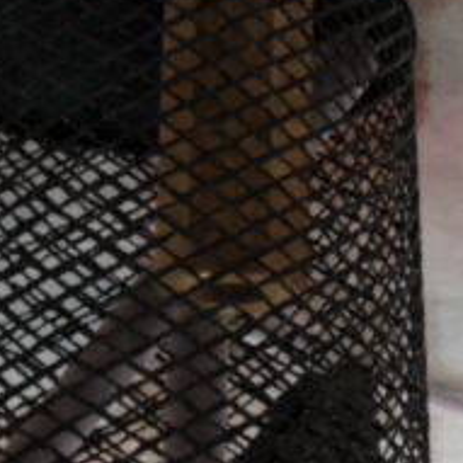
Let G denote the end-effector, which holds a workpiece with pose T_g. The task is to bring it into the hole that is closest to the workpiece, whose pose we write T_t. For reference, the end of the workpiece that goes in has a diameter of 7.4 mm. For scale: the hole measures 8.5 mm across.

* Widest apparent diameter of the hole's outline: 71 px
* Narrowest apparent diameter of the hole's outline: 22 px
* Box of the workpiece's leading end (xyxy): [174, 296, 223, 320]
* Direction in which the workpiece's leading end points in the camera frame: [0.02, -0.91, 0.42]
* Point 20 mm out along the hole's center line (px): (225, 457)
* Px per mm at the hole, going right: 8.4
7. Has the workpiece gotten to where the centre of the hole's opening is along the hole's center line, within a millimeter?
Yes
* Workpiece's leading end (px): (199, 308)
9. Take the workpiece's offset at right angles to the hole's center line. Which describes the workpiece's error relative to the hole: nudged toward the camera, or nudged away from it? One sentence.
It's nudged away from the camera.
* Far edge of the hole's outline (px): (229, 305)
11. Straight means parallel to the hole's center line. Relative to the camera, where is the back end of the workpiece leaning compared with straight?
Toward the camera
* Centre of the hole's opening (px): (230, 294)
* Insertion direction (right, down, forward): [0.03, -0.97, 0.22]
